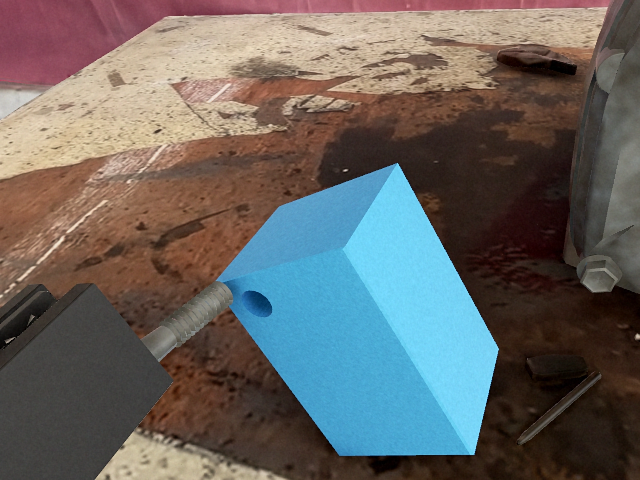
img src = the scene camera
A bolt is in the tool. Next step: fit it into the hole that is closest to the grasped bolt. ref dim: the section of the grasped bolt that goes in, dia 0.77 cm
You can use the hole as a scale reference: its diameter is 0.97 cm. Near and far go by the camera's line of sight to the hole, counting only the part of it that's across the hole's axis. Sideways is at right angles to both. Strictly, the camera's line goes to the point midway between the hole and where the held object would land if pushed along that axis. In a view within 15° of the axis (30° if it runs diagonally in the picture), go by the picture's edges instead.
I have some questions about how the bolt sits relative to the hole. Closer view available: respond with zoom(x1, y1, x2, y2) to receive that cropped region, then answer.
zoom(120, 210, 310, 400)
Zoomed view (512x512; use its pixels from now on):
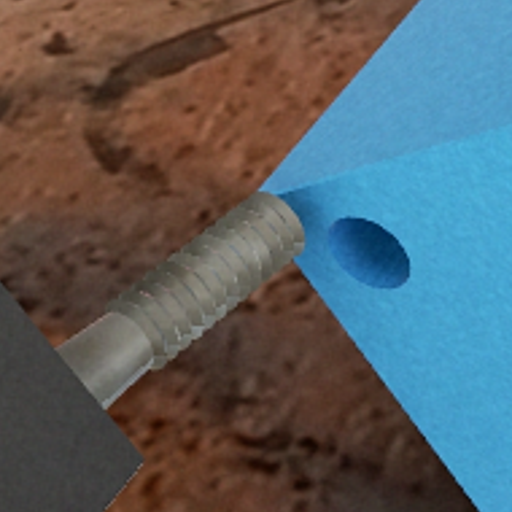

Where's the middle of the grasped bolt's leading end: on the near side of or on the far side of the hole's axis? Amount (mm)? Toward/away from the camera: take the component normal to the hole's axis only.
near side, 1.0 mm

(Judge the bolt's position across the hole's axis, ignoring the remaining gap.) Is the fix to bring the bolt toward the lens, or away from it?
Away from the lens, 1.0 mm.

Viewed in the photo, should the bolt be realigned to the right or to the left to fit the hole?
Right

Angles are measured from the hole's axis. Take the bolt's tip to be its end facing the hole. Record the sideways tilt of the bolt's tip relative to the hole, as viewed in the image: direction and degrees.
Right, 11°

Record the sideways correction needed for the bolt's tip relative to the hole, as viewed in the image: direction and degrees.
Left, 11°

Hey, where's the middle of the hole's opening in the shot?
[368, 253]

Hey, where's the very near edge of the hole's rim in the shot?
[387, 230]

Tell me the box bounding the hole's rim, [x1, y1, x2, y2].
[327, 216, 410, 289]

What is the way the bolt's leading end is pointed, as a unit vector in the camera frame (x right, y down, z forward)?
[0.55, -0.46, 0.70]

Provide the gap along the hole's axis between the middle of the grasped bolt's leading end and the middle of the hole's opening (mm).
4.9 mm

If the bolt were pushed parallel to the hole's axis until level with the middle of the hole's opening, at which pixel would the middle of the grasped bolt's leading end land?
[300, 194]

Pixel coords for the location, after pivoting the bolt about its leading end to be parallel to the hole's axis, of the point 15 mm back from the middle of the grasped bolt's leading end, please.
[192, 325]

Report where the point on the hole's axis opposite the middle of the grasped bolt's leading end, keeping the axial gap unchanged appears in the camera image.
[345, 284]
